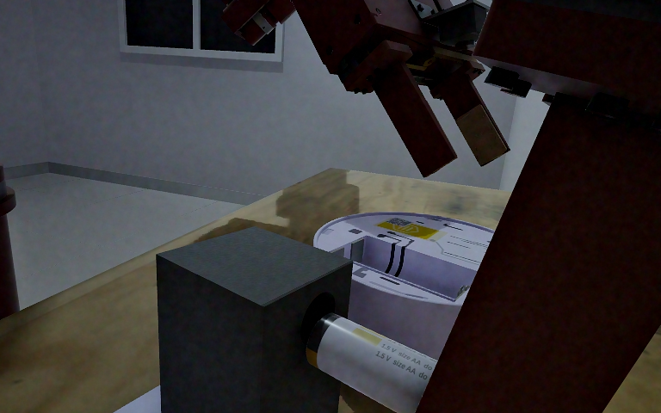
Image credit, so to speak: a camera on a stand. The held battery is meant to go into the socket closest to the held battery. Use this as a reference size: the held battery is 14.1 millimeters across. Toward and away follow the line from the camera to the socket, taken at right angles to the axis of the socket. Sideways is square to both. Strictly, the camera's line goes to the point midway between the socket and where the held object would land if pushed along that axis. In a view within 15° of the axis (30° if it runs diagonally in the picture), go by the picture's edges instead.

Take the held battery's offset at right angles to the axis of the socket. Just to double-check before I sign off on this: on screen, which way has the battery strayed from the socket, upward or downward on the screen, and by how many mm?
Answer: Downward, 4.0 mm

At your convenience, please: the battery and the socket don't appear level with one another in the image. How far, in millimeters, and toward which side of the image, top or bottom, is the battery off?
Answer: Toward the bottom, 4.0 mm

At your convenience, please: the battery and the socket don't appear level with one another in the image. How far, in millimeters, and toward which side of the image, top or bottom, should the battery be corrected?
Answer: Toward the top, 4.0 mm
